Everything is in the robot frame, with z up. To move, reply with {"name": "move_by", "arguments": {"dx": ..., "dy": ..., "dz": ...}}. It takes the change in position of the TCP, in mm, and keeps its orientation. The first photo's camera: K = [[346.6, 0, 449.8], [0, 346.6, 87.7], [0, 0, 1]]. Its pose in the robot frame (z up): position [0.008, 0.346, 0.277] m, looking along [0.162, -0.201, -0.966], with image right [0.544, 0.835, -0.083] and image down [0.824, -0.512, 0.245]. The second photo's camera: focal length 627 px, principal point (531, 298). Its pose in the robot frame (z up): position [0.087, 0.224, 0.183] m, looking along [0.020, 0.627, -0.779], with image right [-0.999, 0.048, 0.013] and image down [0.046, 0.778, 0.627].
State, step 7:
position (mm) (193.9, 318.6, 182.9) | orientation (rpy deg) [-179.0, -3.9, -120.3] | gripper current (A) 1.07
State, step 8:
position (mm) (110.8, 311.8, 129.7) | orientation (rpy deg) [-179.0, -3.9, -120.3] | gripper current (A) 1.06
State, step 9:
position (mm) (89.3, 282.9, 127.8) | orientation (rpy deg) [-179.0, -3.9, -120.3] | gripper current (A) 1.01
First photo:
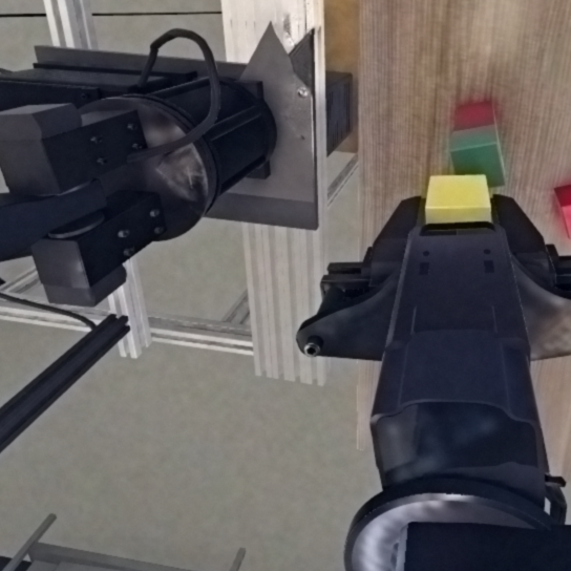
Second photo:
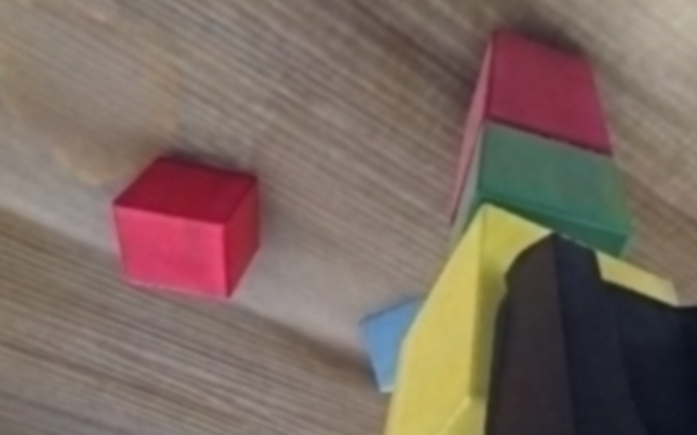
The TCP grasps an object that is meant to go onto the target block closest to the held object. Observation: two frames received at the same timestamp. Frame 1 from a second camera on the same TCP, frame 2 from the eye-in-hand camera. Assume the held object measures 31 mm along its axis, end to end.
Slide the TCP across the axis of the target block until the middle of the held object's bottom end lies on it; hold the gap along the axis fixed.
{"name": "move_by", "arguments": {"dx": 0.1, "dy": 11.7, "dz": 0.0}}

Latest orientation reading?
[-179.0, -3.9, -120.3]

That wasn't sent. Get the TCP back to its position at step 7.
{"name": "move_by", "arguments": {"dx": 104.6, "dy": 35.7, "dz": 55.1}}

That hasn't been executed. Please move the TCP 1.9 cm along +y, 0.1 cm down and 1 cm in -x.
{"name": "move_by", "arguments": {"dx": -10.0, "dy": 19.0, "dz": -1.0}}
